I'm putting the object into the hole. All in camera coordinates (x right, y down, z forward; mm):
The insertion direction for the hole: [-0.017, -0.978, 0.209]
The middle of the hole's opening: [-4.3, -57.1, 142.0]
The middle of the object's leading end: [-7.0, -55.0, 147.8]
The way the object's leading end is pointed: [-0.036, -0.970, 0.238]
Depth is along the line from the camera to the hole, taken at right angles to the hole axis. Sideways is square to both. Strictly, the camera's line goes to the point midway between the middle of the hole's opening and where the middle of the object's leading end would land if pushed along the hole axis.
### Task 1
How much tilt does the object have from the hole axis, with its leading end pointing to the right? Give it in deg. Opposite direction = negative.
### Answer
-1

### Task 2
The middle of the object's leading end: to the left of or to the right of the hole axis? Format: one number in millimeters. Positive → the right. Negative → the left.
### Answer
-2.6

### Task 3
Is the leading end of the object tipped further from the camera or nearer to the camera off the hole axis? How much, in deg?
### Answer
Further, 2°

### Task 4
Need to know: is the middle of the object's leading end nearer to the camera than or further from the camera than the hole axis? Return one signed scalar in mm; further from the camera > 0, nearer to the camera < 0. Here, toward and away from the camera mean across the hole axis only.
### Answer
6.1
